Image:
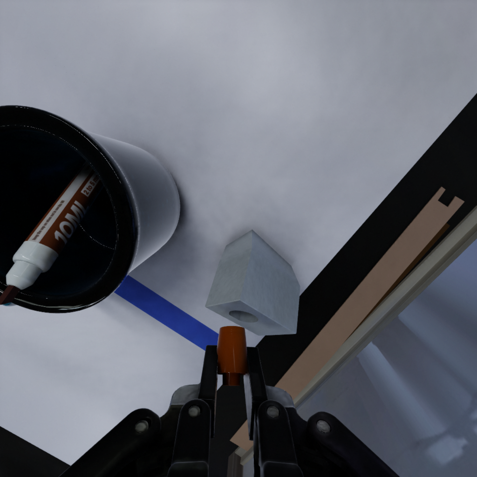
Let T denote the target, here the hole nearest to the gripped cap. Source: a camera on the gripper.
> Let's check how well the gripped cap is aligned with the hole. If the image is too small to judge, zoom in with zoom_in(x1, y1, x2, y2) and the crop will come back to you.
zoom_in(170, 260, 310, 400)
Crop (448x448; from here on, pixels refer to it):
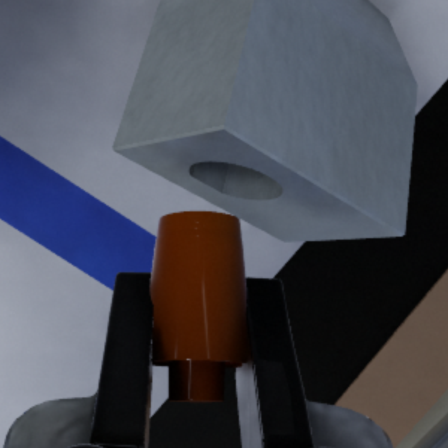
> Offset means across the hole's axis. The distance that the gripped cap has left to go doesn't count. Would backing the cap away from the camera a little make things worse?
No
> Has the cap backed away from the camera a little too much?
No
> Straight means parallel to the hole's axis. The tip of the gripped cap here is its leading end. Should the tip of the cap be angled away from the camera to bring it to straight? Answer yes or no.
yes
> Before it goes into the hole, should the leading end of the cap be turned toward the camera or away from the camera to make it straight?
away
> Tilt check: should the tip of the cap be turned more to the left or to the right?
right
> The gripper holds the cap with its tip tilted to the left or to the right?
The tip is tilted to the left.
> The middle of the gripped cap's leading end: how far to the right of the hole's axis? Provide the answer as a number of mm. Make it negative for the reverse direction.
-4.9
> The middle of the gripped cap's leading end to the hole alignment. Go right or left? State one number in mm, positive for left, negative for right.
-4.9
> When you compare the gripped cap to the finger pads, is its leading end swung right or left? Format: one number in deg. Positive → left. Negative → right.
1
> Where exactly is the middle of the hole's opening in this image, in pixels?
(235, 181)
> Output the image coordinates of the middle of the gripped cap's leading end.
(199, 220)
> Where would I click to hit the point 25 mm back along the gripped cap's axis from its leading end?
(196, 378)
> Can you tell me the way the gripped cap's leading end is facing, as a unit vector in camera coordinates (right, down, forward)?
[0.01, -0.84, 0.54]
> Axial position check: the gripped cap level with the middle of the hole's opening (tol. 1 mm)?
No
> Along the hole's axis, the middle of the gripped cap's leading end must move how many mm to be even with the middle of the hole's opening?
10.0 mm
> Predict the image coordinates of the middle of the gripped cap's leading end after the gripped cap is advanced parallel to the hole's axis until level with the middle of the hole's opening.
(212, 167)
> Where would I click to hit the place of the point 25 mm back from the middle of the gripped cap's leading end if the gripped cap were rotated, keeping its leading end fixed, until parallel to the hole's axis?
(162, 372)
